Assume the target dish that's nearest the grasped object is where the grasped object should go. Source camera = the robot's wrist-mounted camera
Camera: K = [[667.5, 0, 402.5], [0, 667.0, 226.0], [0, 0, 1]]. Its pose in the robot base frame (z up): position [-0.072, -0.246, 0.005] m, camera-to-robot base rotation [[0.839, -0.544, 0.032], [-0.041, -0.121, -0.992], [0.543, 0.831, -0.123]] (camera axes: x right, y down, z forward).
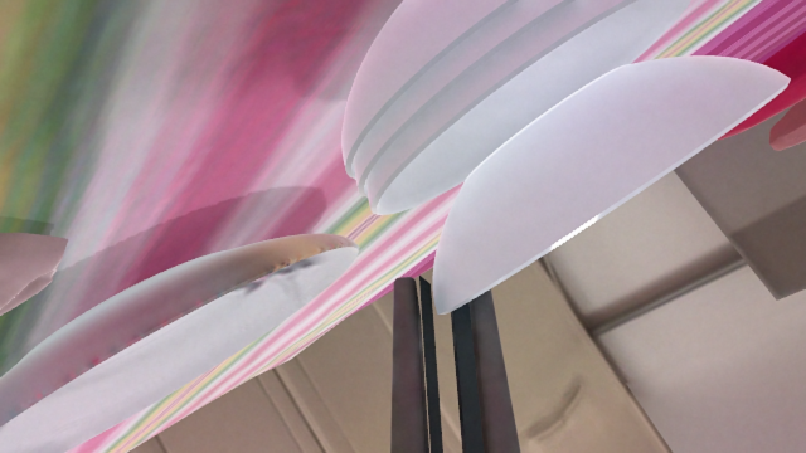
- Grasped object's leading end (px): [544, 127]
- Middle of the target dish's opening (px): [528, 111]
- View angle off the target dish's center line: 80.9 deg
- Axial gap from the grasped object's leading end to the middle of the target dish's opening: 0.0052 m
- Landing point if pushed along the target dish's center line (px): [529, 106]
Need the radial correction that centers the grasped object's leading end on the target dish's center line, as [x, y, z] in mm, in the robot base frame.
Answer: [0.5, -4.3, 0.0]
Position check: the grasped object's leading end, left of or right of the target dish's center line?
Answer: Right
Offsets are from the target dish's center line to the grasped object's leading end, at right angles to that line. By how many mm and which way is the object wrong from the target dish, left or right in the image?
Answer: 0.7 mm right
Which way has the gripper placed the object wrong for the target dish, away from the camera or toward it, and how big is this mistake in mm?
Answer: Toward the camera, 4.3 mm.
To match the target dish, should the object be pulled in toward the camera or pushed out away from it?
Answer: Pushed out
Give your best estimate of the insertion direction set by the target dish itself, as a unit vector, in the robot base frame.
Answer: [0.00, 0.00, -1.00]
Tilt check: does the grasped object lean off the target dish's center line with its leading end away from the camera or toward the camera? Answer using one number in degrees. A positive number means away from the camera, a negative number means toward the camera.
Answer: -1.2
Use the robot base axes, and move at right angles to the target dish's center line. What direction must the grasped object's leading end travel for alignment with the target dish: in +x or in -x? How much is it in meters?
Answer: 0.0005 m +x
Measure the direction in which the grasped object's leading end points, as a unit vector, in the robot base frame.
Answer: [-0.02, 0.02, -1.00]
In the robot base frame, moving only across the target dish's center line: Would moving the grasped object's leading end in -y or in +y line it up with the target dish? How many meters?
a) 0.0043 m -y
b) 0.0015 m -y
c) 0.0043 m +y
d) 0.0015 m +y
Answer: a
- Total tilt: 1.4 deg
